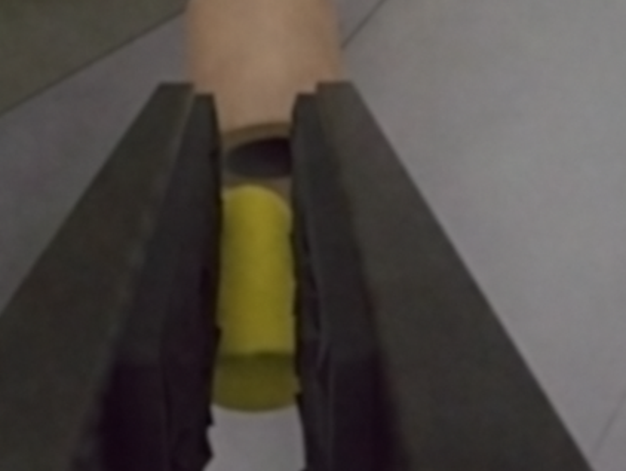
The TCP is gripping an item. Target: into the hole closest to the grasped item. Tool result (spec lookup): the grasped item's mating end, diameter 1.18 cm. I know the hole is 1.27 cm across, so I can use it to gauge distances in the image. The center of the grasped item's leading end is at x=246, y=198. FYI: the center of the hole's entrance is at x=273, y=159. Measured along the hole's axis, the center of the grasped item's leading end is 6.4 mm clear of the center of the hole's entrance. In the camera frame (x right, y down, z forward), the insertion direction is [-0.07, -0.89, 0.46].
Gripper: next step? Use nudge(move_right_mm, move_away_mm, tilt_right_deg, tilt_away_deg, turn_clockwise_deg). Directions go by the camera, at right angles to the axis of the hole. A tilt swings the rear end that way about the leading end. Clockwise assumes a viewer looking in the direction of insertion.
nudge(3.7, 3.3, -1, 19, 0)

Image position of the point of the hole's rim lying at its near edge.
x=272, y=137

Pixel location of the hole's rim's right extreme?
x=322, y=155

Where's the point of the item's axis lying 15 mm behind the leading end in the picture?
x=255, y=304

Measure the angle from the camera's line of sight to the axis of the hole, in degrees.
65

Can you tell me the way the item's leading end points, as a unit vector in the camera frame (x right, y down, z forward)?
[-0.07, -0.68, 0.73]

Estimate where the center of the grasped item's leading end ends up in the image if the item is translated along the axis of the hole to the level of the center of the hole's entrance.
x=243, y=150
